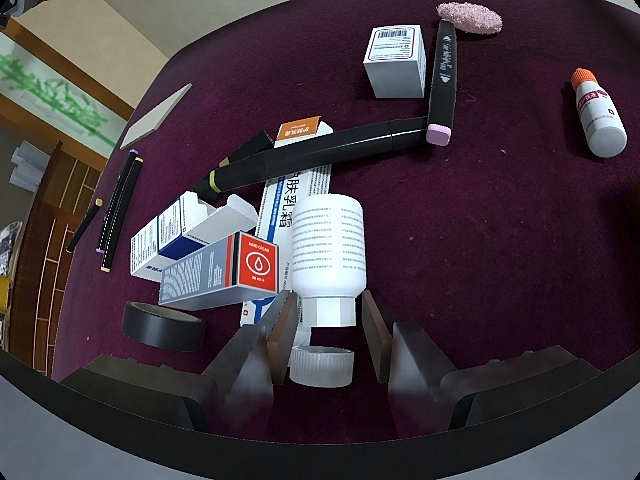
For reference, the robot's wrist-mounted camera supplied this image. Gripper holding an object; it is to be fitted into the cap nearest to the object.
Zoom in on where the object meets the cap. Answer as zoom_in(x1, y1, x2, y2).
zoom_in(180, 180, 440, 440)
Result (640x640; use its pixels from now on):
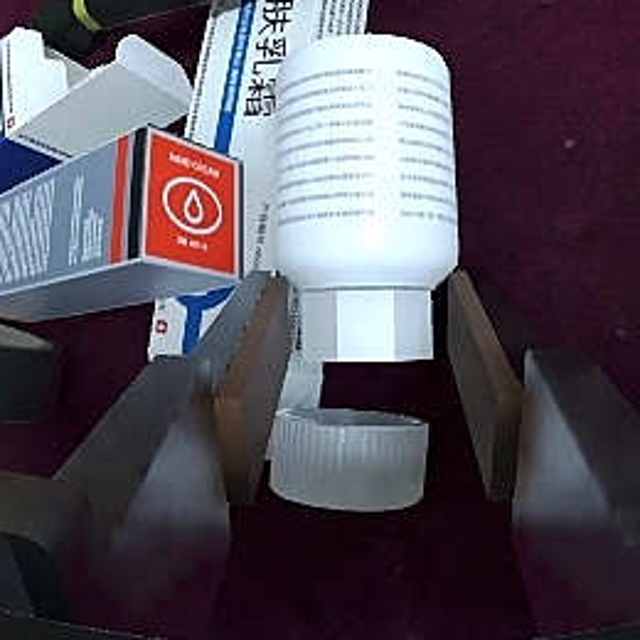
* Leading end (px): (367, 359)
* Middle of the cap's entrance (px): (352, 416)
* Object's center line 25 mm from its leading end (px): (365, 221)
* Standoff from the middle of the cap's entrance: 11.6 mm
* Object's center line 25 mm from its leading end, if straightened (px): (377, 221)
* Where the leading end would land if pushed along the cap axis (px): (362, 423)
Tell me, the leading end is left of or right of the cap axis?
Right
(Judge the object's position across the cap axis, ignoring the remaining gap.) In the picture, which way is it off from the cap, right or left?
right
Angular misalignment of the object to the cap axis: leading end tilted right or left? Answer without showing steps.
Right
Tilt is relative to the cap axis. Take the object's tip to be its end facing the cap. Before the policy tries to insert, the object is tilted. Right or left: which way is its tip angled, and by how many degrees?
Right, 5 degrees
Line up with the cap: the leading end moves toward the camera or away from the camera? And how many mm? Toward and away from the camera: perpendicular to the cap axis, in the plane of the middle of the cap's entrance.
Hard to tell from this view: somewhere between 3.0 mm toward and 16.0 mm away. I'd look again from closer, or from another side.
